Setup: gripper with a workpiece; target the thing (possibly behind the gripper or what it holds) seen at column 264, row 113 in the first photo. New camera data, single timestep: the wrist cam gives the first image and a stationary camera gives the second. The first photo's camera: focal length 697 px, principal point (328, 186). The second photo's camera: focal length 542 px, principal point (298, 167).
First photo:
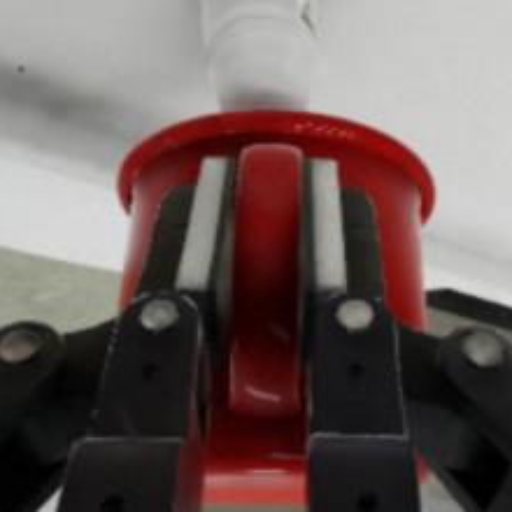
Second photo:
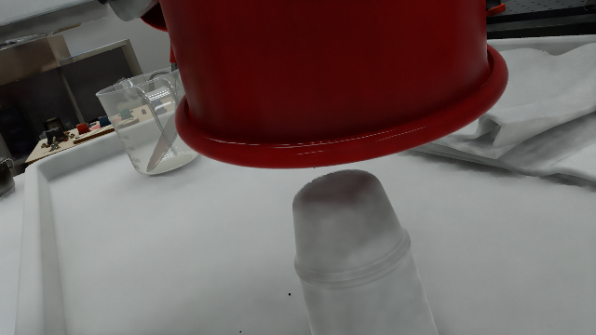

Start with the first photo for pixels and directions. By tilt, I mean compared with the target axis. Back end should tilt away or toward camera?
toward

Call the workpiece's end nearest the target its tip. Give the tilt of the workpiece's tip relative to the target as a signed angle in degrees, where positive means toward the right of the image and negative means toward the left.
+4°

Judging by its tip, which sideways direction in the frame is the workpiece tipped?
Right

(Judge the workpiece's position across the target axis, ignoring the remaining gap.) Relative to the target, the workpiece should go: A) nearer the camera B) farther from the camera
A

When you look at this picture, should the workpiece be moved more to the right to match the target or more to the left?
left
